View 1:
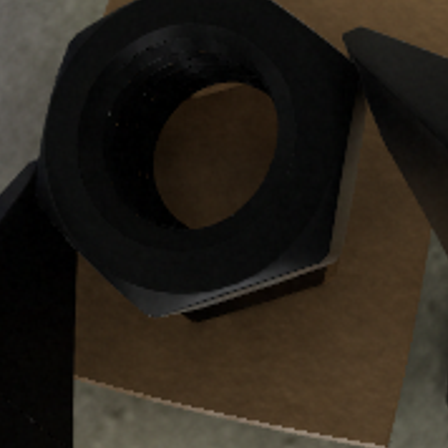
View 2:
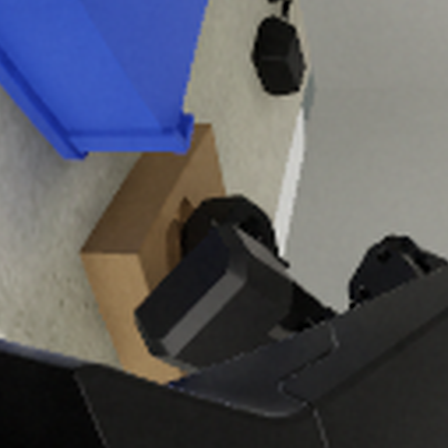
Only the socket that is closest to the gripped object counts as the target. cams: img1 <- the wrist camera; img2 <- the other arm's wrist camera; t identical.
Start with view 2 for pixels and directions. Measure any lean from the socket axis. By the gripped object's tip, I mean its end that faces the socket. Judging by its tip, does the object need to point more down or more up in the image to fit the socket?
up

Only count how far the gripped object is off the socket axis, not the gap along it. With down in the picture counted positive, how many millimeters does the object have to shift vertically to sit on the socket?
1.0 mm

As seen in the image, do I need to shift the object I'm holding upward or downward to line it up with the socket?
downward

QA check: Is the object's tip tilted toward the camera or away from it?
The tip is tilted 16° away from the camera.

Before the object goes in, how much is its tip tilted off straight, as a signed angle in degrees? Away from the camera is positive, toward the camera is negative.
+16°

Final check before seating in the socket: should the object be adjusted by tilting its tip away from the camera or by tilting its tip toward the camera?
It should be adjusted by tilting its tip 16° toward the camera.
